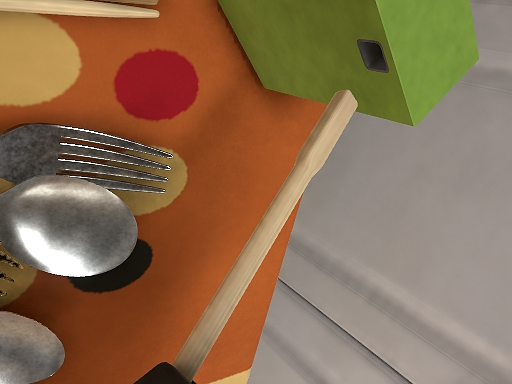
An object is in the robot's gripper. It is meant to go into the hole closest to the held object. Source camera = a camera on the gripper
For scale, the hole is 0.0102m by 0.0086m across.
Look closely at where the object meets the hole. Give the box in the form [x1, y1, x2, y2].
[280, 0, 430, 150]
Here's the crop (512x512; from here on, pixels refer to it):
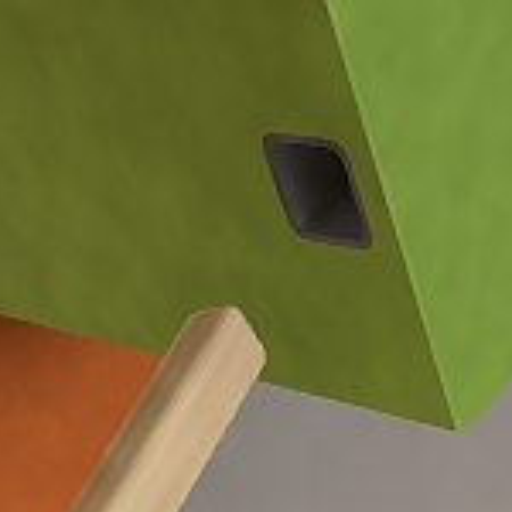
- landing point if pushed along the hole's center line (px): (325, 239)
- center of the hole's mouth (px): (317, 191)

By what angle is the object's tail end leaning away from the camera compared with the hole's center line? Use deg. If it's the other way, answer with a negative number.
-11

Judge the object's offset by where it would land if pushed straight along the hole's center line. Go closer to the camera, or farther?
Closer.

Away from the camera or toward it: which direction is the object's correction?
Toward the camera.

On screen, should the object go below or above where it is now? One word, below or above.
above

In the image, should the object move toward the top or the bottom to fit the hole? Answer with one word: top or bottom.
top
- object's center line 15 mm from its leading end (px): (161, 447)
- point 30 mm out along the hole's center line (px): (97, 403)
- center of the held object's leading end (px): (232, 331)
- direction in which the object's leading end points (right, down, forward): [0.49, -0.77, 0.41]

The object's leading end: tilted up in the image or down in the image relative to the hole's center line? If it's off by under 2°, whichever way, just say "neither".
up

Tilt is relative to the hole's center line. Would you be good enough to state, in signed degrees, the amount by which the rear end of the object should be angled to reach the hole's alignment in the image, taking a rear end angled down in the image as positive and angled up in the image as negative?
-11°
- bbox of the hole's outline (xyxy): [265, 140, 369, 243]

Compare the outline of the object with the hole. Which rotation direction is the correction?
Clockwise

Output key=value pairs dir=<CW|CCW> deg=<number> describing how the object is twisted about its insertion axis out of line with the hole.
dir=CCW deg=10
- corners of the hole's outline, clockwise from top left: (265, 140), (338, 147), (369, 243), (297, 232)
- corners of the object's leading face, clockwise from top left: (189, 306), (237, 296), (275, 355), (226, 363)
